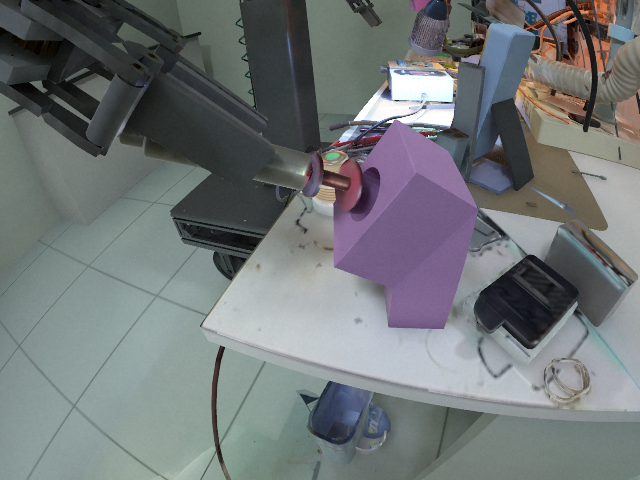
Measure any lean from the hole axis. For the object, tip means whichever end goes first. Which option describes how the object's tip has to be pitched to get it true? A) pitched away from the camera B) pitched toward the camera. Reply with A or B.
B

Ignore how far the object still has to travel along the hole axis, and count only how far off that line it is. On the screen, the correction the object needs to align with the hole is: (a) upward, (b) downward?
(b) downward

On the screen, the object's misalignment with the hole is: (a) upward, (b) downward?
(a) upward

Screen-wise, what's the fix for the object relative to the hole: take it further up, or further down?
Take it further down on the screen.

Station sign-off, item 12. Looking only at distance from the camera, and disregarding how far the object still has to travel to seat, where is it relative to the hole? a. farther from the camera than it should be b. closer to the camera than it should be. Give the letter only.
a

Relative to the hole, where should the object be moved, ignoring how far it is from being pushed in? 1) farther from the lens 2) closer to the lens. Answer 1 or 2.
2

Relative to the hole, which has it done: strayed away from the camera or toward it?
away

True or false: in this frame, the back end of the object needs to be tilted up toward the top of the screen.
True

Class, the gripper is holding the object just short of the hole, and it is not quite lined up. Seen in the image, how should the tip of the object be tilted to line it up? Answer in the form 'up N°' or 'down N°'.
down 8.4°

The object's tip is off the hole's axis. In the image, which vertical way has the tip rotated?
Up
